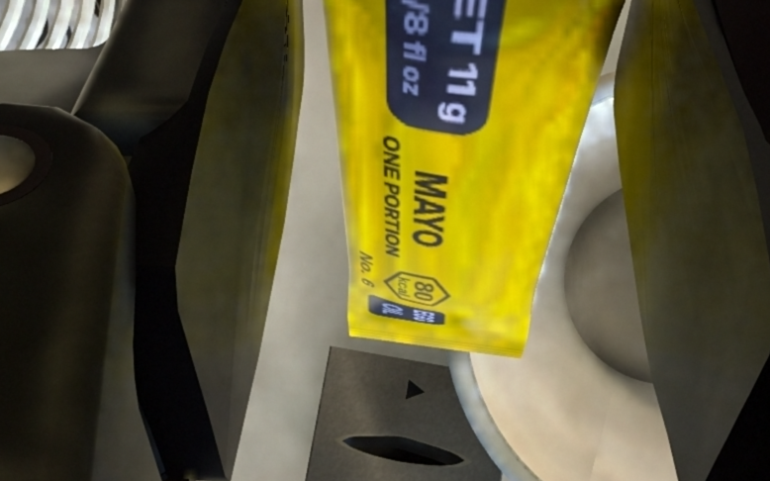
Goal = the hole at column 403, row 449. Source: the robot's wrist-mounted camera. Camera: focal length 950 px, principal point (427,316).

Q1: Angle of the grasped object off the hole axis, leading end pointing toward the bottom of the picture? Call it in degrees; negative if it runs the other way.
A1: 7

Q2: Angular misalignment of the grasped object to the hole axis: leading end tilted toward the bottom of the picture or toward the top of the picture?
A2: down

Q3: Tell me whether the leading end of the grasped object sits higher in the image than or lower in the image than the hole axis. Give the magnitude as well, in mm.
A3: 5 mm higher

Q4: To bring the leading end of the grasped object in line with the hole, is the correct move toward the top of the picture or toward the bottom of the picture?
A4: down

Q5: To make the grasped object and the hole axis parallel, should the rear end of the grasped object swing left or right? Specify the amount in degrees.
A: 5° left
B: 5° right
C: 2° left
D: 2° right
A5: B

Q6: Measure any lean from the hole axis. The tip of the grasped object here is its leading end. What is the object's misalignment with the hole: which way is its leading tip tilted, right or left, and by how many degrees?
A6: Right, 5 degrees
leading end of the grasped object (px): (435,346)
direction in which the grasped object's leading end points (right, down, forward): [-0.03, 0.41, 0.91]
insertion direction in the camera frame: [-0.12, 0.30, 0.95]

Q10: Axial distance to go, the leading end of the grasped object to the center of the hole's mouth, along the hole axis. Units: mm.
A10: Hard to tell from nearly end-on: roughly 61 to 85 mm. A side view would settle it.
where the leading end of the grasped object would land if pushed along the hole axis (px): (394,428)
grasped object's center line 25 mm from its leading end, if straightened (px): (457,299)
